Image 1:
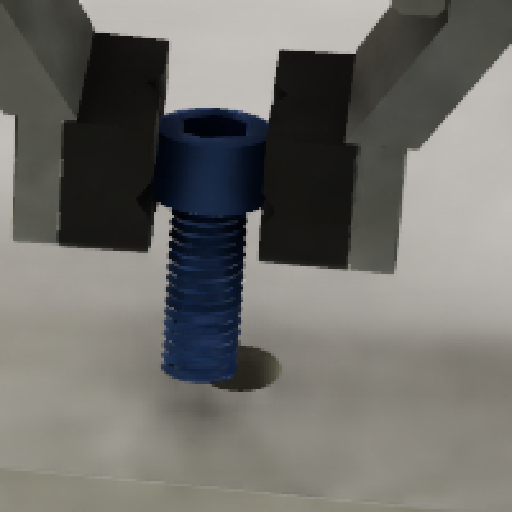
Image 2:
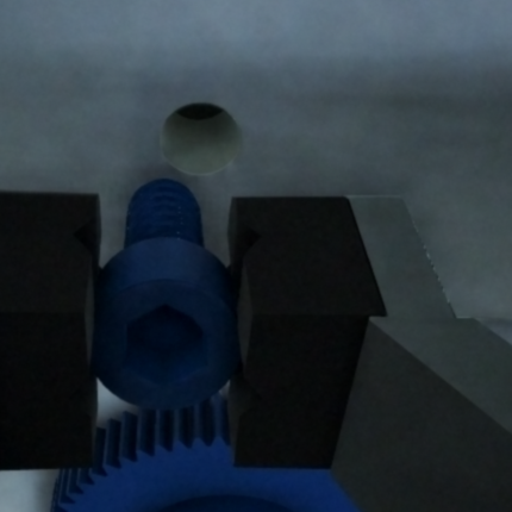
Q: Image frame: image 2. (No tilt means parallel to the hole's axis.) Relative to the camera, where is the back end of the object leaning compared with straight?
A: Toward the camera
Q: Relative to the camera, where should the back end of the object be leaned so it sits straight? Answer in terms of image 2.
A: Away from the camera
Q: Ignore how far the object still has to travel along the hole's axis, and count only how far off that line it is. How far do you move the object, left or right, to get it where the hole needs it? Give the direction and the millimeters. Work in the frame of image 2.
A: 4 mm right
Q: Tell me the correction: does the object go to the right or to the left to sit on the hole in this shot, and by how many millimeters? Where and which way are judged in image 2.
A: To the right, 4 millimeters
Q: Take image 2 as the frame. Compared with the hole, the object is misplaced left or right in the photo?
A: Left
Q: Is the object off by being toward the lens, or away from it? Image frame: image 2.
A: Away from the lens, 7 mm.
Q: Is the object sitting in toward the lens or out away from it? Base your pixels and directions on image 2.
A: out
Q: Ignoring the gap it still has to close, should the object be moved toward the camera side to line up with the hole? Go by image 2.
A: Yes
